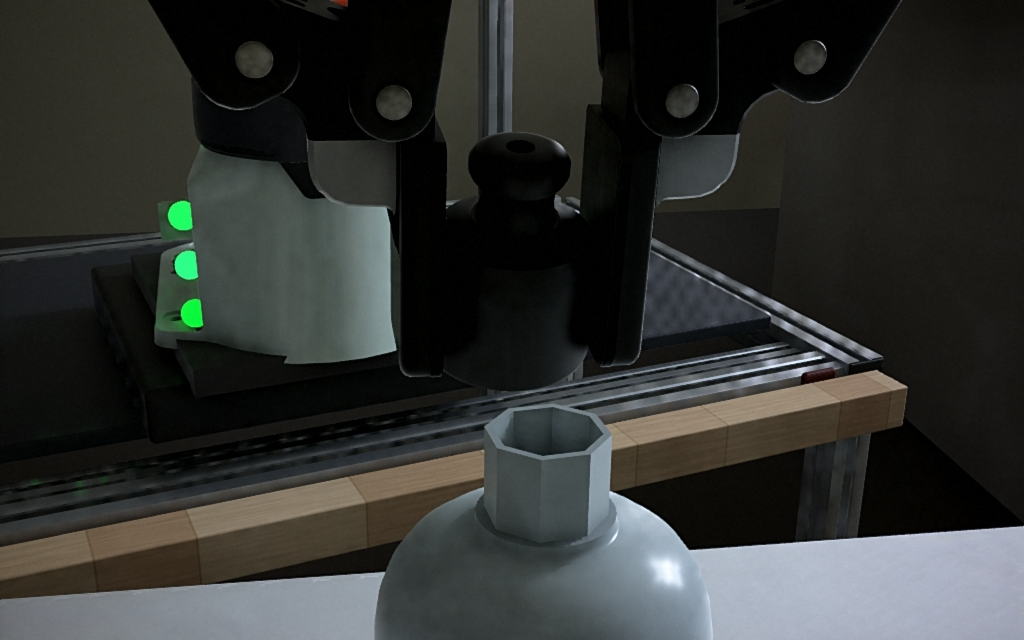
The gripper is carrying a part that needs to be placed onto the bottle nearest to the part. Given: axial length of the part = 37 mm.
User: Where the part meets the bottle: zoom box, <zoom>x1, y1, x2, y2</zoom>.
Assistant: <zoom>170, 40, 770, 640</zoom>
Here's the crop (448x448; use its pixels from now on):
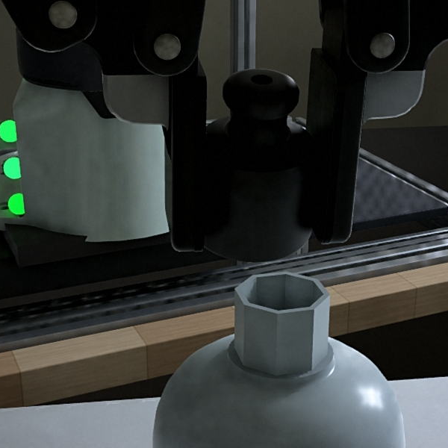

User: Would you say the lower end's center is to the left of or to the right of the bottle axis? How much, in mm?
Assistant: Left, 7.6 mm

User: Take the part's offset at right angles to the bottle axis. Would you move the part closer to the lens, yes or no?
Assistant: No

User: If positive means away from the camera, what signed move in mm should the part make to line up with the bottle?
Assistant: +4.3 mm

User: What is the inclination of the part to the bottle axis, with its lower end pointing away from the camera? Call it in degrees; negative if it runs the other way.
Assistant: 13.5

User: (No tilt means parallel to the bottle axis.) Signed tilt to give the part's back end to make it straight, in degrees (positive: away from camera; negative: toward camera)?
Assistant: +13.5°

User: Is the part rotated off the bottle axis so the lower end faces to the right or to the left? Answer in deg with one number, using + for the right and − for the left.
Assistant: -3.3
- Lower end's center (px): (250, 227)
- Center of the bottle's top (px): (282, 291)
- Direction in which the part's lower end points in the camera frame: [-0.07, 0.82, 0.57]

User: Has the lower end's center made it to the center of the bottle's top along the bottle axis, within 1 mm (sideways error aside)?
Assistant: No
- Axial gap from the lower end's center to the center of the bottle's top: 18.0 mm
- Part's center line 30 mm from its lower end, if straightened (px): (251, 96)
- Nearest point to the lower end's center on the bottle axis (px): (284, 220)
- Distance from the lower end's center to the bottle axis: 8.7 mm
